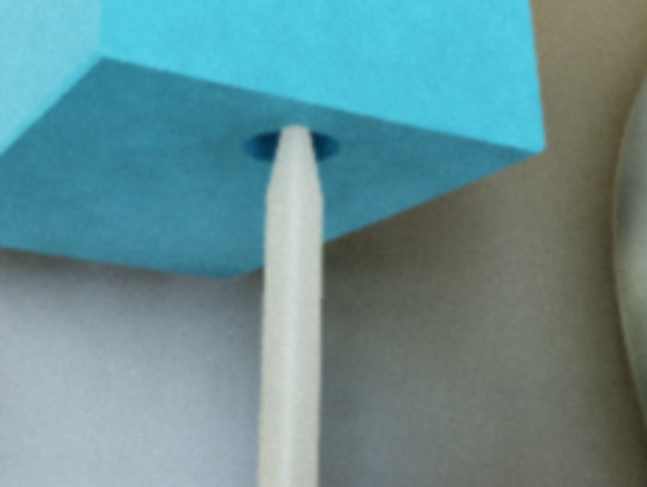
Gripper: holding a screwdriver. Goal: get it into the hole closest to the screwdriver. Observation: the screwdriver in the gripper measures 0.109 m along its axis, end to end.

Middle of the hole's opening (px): (291, 147)
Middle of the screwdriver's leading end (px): (295, 130)
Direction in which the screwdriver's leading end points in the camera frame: [0.04, -0.91, 0.41]

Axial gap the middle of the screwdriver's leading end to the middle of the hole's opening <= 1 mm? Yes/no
Yes
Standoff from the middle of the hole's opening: 0.7 mm
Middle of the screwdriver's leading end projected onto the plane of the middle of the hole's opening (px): (295, 122)

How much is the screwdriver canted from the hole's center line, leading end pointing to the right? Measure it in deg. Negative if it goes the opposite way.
1.2

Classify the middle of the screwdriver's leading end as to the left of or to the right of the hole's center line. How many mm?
0.4 mm right

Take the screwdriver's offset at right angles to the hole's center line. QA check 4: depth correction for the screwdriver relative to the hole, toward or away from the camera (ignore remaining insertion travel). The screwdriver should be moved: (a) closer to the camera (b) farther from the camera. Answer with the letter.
b

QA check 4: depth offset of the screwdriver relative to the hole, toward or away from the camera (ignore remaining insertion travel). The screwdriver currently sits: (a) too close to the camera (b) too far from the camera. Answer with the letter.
a
